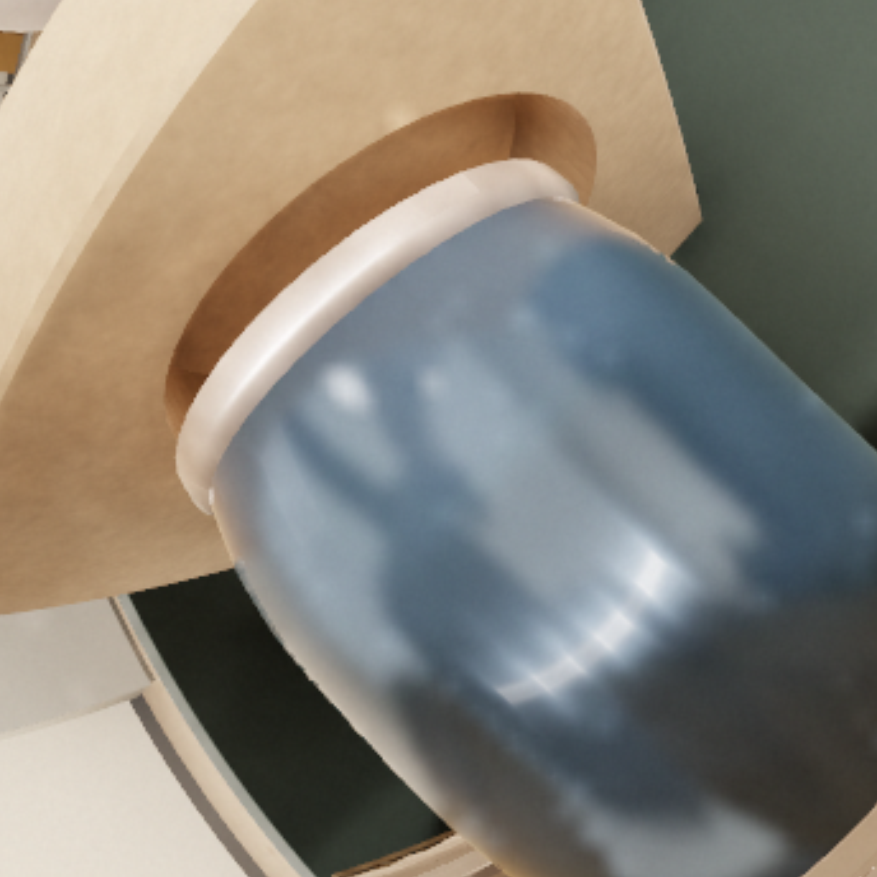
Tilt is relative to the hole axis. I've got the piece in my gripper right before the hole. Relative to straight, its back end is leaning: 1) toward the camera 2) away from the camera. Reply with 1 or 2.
2
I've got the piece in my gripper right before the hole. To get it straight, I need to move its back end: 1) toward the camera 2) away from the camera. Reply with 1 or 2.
1
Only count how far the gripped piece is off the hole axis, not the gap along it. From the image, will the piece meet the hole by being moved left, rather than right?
No
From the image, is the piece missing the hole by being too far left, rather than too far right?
Yes
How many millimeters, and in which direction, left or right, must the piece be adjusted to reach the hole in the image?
4 mm, right
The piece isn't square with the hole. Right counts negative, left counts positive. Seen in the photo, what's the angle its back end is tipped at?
-4°
